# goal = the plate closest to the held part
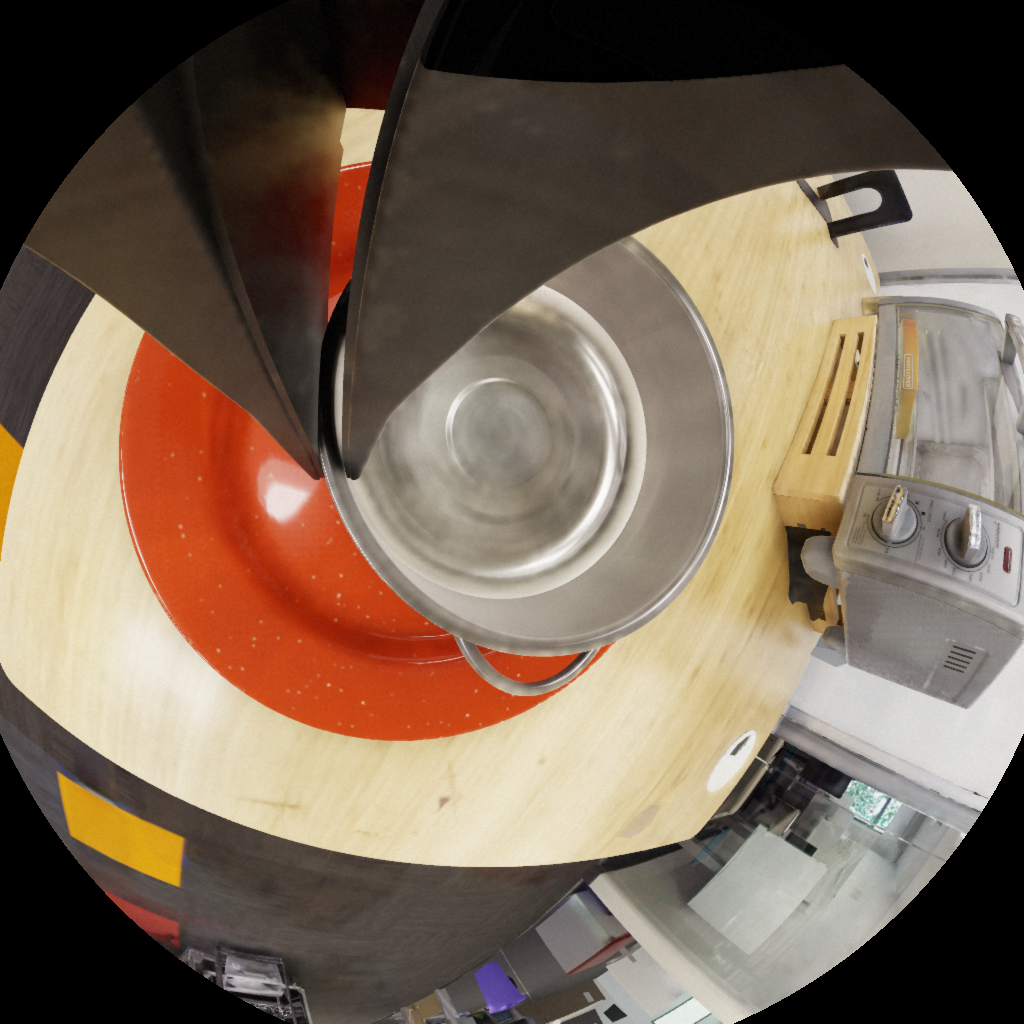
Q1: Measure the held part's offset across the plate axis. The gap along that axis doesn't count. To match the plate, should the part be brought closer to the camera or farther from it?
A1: Closer

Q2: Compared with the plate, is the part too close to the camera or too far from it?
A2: Too far

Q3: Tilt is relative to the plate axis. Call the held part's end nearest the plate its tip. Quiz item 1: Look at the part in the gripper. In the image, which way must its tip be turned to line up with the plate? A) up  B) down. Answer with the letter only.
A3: A

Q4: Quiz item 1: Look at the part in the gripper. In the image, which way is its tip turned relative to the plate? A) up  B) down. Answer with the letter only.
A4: B
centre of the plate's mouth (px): (445, 441)
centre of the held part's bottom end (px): (502, 433)
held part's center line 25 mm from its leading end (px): (533, 422)
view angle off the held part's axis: 24°
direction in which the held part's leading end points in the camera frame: [-0.40, -0.05, 0.91]
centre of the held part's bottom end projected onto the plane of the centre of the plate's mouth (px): (495, 434)
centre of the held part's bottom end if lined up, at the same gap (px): (450, 441)
